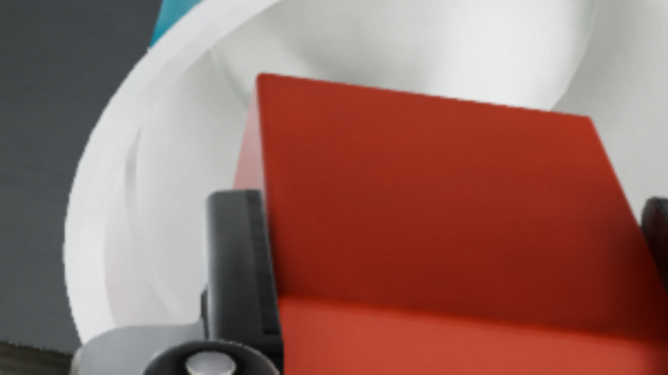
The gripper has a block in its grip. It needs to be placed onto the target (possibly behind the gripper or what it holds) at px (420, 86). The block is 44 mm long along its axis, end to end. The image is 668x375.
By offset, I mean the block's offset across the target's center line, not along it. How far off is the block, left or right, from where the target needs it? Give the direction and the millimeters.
8.9 mm left
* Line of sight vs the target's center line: 34.2°
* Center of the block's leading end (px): (388, 228)
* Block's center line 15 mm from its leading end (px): (403, 302)
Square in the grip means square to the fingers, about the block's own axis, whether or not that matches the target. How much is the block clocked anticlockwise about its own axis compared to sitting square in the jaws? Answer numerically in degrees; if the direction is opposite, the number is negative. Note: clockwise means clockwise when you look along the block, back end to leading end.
-7.5
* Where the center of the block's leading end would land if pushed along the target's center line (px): (363, 97)
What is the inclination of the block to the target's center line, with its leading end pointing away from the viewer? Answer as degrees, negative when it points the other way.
1.2
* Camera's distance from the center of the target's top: 22.8 cm
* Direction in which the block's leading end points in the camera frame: [-0.01, -0.46, 0.89]
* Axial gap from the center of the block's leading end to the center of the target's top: 31.6 mm
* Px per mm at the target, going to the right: 6.6
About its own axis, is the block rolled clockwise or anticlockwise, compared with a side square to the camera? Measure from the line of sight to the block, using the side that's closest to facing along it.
Clockwise
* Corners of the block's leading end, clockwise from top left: (256, 68), (593, 113), (506, 371), (200, 334)
